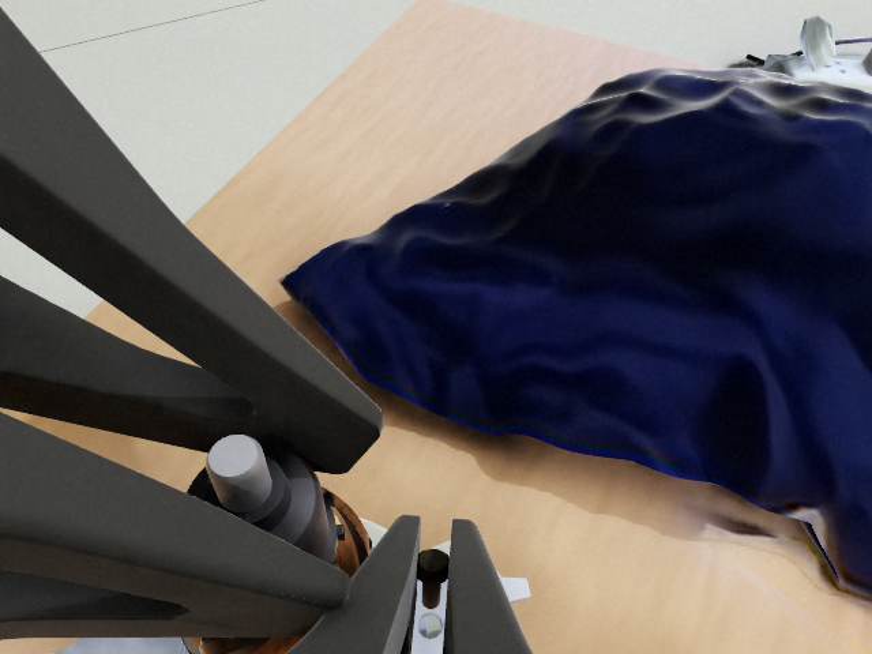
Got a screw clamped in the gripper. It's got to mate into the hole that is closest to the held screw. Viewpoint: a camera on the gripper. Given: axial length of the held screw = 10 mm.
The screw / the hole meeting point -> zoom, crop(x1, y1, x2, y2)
crop(340, 494, 500, 654)
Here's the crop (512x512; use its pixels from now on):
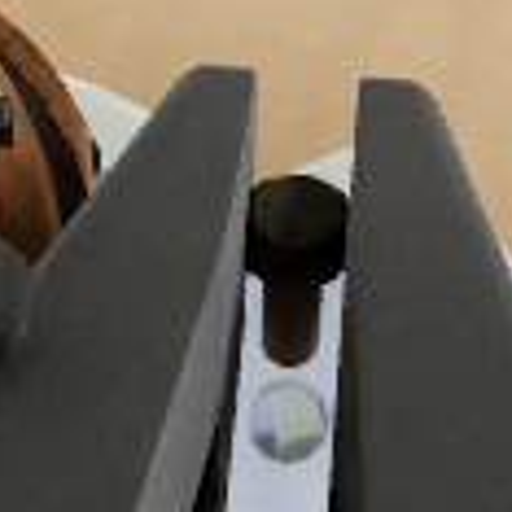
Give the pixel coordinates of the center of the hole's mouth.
(286, 421)
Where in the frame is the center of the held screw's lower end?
(289, 347)
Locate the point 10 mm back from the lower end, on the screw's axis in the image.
(296, 209)
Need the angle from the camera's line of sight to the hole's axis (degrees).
18
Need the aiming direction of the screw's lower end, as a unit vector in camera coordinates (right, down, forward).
[-0.04, 0.83, 0.56]
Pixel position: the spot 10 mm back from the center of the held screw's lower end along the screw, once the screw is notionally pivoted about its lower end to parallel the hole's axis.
(295, 266)
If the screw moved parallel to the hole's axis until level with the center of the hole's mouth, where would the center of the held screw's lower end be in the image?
(280, 458)
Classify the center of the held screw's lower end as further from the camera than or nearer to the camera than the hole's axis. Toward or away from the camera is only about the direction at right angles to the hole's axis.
nearer
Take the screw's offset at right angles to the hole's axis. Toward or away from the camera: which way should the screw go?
Away from the camera
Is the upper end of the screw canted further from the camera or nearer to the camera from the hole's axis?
further
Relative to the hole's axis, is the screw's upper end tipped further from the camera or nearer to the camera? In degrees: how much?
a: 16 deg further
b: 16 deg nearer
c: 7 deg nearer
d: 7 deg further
a
